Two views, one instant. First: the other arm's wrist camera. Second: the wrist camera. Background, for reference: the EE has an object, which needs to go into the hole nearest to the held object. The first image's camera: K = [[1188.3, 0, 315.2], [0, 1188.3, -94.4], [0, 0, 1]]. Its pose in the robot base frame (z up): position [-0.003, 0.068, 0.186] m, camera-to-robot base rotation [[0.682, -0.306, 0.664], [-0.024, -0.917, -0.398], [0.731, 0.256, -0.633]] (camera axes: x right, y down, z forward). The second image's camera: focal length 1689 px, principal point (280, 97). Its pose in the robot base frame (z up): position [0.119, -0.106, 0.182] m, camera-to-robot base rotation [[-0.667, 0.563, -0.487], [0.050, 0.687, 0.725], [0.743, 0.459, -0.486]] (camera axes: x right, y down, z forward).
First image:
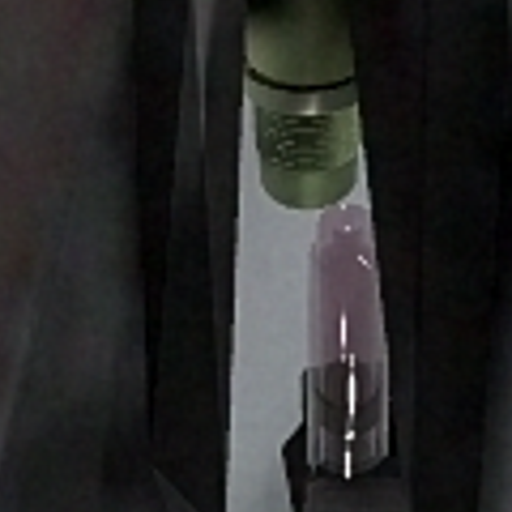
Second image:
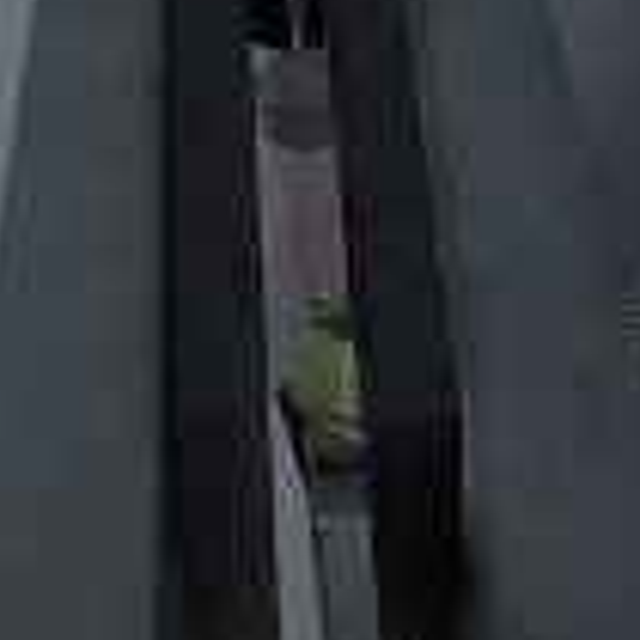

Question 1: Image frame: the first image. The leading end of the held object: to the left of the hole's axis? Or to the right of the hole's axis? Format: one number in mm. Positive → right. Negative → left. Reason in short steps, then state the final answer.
Leading end at (347, 222), hole at (308, 181)
Gap along the axis ≈ 6.7 mm
Pushed straight in, it lands at (347, 162)
Its miss has a component of 38.4 px right
Scale that way ≈ 11.44 px/mm
Offset = 38.4 / 11.44 = 3.4 mm
=> +3.4
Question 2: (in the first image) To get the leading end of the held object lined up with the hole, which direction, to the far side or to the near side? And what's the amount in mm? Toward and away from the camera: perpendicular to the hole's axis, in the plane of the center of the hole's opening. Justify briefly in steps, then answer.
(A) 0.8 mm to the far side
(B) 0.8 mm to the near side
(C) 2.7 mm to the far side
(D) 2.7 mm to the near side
The first image: leading end at (347, 222), hole at (308, 181)
The second image: leading end at (319, 290), hole at (351, 303)
Let g be the gap along the axis, d the offset away from the first image's camera, and s the offset to the right in the first image
s ≈ 3.4 mm
In the first image it looks 3.8 mm out along the axis: 0.8 g - 0.6 d + 0.01 s = 3.8
In the second image it looks -2.4 mm across the axis (right is positive): -1.0 d + 0.08 s = -2.4
Solving: g = 6.7 mm, d = 2.7 mm
=> D
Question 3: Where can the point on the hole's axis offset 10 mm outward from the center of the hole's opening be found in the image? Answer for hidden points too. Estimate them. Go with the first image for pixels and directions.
(310, 272)
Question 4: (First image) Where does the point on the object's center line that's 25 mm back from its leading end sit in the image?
(347, 424)
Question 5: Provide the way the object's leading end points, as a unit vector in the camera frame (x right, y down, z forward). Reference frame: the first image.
[-0.01, -0.91, -0.41]
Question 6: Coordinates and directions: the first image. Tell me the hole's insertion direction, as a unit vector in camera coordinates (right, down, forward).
[-0.01, -0.91, -0.41]
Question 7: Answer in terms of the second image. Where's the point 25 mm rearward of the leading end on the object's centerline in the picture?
(300, 60)
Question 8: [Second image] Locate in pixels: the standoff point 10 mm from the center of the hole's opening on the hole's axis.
(347, 225)
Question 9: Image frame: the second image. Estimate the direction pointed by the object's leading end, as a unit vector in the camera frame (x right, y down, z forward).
[0.07, 0.69, 0.72]
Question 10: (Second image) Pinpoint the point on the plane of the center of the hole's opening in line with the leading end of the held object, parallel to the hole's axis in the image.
(323, 340)
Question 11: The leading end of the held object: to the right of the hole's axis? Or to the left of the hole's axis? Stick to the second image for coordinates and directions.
left
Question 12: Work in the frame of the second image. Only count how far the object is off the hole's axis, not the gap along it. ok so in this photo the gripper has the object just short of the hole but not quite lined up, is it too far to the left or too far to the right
too far to the left
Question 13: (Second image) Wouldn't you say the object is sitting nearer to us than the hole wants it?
Yes
